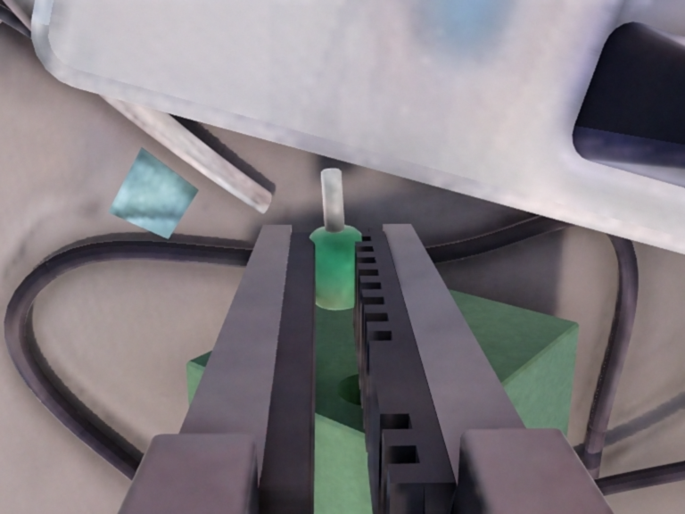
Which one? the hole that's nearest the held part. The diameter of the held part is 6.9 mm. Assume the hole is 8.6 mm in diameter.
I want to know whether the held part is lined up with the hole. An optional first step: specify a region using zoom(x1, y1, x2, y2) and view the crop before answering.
zoom(100, 114, 500, 514)
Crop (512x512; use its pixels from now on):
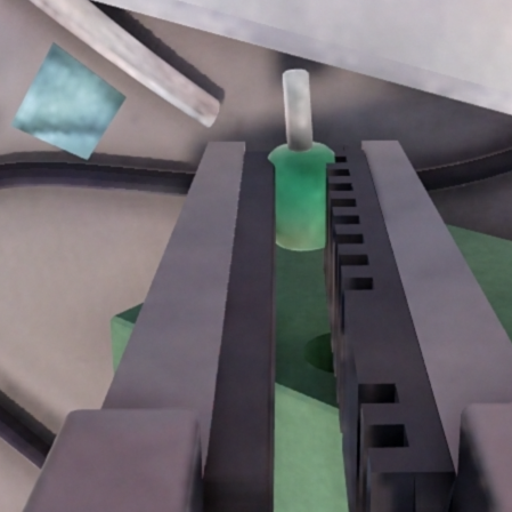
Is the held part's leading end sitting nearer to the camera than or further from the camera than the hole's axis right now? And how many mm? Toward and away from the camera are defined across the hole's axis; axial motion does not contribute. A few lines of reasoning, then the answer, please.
Leading end at [306, 239], hole at [347, 352]
Gap along the axis ≈ 9.9 mm
Pushed straight in, it lands at [306, 331]
Its miss has a component of 20.1 px further from the camera
Scale that way ≈ 4.79 px/mm
Offset = 20.1 / 4.79 = 4.2 mm
=> 4.2 mm further
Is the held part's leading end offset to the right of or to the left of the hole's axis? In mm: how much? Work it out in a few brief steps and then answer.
Leading end at [306, 239], hole at [347, 352]
Gap along the axis ≈ 9.9 mm
Pushed straight in, it lands at [306, 331]
Its miss has a component of 41.8 px to the left
Scale that way ≈ 10.16 px/mm
Offset = 41.8 / 10.16 = 4.1 mm
=> 4.1 mm left
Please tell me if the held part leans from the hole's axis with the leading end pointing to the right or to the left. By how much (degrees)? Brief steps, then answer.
Leading end at [306, 239]
10 mm back along its center line: [299, 140]
If it were straight, that would be at [306, 140]
The difference has a component of 6.8 px to the left
At about 10.63 px/mm, that's 6.8 / 10.63 = 0.6 mm
Its tail end leans asin(0.6 / 10) = 3° that way, so its leading end points to the right
=> 3° right
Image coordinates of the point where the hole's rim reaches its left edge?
[302, 351]
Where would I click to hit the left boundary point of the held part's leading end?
[270, 241]
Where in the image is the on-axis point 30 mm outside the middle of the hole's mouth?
[353, 42]
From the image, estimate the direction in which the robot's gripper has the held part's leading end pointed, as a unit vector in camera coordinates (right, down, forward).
[0.06, 0.95, 0.32]
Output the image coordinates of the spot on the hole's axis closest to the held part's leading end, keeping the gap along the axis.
[349, 256]
